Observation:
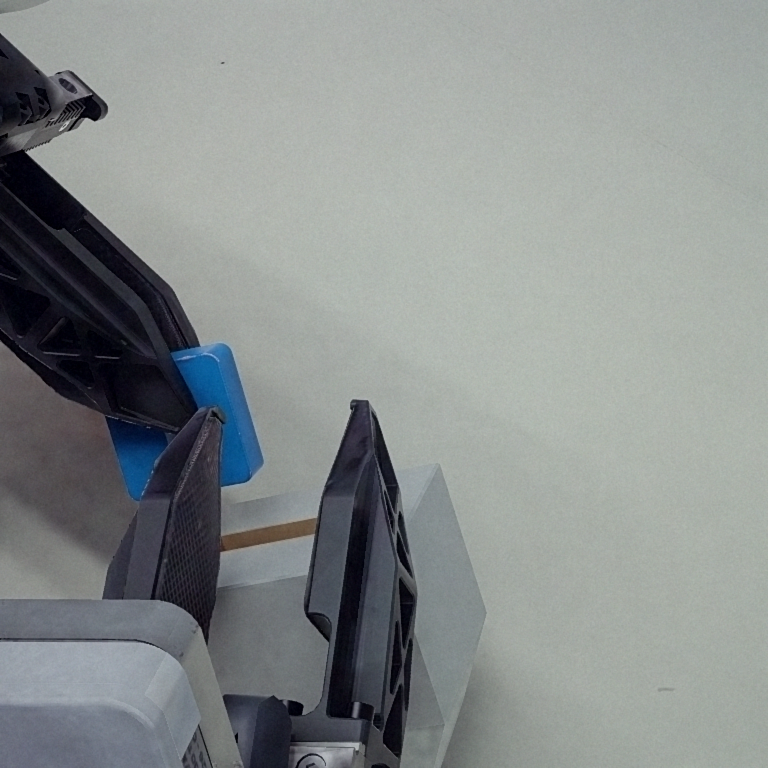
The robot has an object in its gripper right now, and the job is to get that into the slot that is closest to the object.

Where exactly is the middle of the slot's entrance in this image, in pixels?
[276, 533]
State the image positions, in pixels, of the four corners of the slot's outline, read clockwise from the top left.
[220, 536], [347, 511], [336, 529], [207, 554]
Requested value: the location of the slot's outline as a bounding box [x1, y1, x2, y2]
[207, 511, 347, 554]
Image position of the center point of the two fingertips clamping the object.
[206, 419]
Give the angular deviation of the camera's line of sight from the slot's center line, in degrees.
70.4
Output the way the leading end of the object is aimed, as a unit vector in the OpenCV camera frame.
[0.26, 0.94, 0.22]
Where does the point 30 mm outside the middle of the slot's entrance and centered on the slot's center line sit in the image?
[236, 416]
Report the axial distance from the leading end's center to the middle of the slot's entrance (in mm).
14.0
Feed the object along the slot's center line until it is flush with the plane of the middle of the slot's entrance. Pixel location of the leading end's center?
[218, 539]
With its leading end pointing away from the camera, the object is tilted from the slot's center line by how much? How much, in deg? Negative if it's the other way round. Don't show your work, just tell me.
-3.2
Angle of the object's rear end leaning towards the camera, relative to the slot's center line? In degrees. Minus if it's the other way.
-3.2
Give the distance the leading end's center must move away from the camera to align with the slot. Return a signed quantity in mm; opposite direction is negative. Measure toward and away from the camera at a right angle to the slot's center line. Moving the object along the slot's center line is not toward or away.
-10.4
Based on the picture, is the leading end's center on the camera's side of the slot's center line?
No
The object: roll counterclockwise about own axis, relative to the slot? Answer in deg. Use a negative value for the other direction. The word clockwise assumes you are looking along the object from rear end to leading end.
-0.4
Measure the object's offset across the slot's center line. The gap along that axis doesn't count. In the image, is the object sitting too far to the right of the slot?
No
